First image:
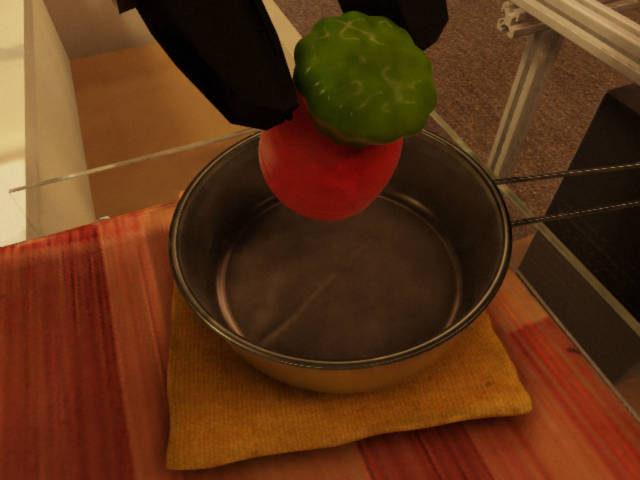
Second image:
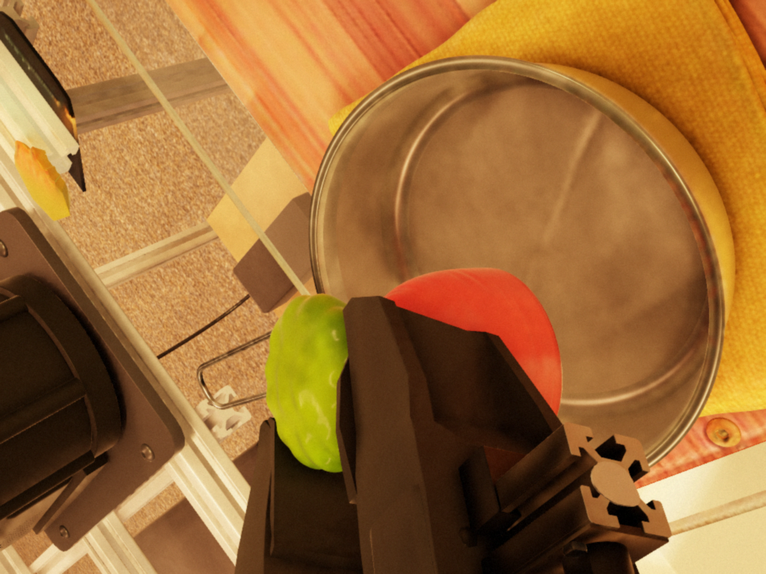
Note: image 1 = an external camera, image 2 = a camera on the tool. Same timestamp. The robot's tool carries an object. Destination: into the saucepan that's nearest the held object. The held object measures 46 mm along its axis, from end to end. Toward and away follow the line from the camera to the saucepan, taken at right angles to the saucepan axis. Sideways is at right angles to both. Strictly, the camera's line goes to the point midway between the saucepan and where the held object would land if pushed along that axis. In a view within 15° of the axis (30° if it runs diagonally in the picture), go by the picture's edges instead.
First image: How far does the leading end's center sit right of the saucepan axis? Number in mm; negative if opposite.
-4.9
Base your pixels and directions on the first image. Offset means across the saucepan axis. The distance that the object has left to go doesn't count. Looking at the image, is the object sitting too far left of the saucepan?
Yes
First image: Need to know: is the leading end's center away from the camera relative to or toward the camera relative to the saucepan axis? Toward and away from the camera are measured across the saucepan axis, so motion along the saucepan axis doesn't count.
away
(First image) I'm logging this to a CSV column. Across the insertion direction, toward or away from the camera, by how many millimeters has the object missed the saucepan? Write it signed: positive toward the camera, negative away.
-10.0
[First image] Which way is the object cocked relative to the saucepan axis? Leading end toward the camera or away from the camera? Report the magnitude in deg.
22 degrees away
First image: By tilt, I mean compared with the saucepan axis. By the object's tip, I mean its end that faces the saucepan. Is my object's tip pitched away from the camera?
Yes.
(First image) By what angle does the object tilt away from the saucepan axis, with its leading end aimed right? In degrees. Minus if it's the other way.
-14
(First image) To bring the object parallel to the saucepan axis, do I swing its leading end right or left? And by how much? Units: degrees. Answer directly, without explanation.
14 degrees right
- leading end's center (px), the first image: [321, 160]
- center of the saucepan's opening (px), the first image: [338, 212]
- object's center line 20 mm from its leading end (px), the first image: [339, 122]
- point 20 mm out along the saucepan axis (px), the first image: [339, 158]
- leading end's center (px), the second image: [495, 362]
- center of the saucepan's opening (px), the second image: [486, 296]
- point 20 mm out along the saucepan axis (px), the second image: [434, 338]
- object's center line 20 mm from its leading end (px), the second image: [413, 373]
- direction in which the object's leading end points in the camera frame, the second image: [0.83, -0.04, 0.56]
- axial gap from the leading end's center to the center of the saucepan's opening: 11.0 mm
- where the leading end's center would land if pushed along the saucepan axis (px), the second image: [521, 338]
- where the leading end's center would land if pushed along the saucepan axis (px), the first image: [321, 188]
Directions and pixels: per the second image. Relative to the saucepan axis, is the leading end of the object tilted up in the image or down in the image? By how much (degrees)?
26 degrees down
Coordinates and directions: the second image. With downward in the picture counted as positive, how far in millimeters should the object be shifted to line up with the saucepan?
-11.2 mm
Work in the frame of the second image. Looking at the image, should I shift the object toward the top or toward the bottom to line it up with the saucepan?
Shift it toward the top of the image.
